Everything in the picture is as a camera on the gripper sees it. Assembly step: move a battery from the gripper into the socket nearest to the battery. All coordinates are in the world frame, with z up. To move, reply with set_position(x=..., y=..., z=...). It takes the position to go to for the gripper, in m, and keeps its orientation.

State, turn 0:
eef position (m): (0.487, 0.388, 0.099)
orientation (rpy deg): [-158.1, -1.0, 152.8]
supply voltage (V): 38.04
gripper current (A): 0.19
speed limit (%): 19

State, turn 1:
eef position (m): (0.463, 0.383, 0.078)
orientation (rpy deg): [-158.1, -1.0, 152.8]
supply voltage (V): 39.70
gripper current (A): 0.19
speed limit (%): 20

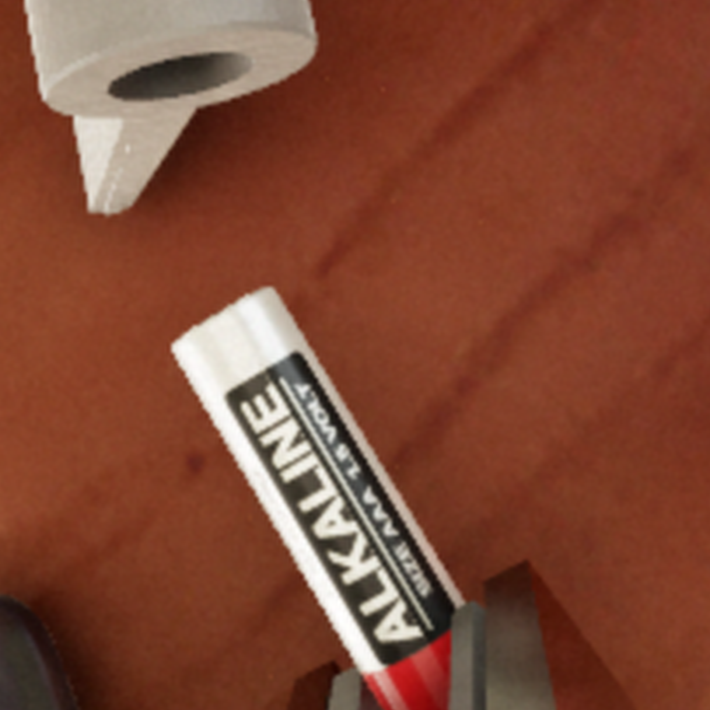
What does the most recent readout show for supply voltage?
39.70 V
